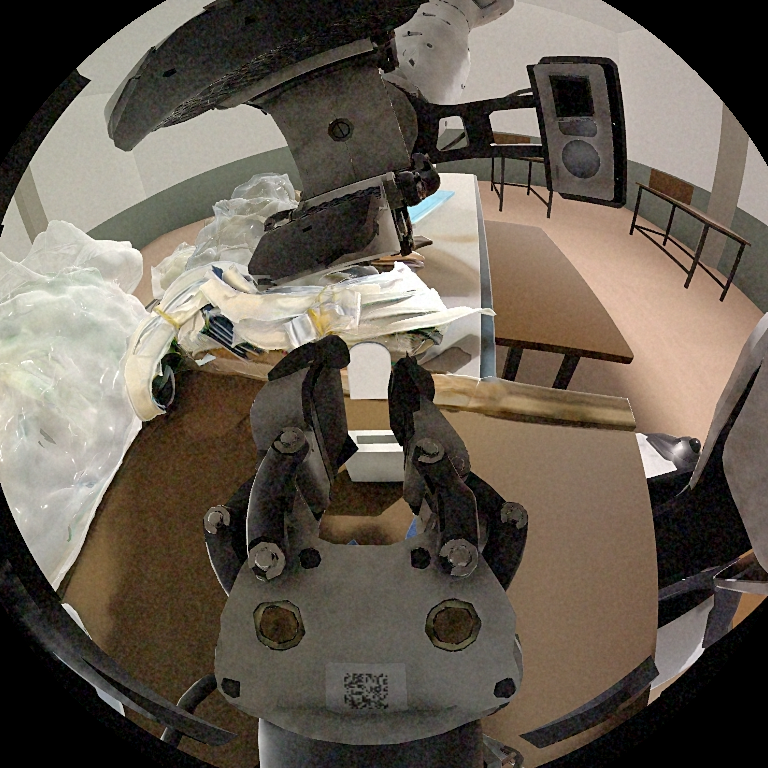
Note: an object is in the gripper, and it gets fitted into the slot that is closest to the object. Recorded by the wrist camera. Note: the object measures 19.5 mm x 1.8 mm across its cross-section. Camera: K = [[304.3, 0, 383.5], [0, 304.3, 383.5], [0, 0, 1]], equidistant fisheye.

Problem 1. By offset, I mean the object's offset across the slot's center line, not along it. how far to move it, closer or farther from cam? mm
closer, 6 mm
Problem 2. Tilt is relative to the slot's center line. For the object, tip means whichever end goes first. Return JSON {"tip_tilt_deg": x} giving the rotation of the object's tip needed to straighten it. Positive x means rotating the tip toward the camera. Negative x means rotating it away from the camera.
{"tip_tilt_deg": 6.5}
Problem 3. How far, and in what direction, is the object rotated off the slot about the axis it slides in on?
3.5 degrees counterclockwise
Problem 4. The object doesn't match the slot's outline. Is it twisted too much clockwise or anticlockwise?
anticlockwise
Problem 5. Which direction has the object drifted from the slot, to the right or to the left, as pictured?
It has drifted to the right.
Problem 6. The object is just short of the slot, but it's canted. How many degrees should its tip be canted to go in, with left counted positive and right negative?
-4.4°
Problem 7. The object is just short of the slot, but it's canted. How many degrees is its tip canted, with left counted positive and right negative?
+4.4°
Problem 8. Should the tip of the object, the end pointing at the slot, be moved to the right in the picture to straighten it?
Yes
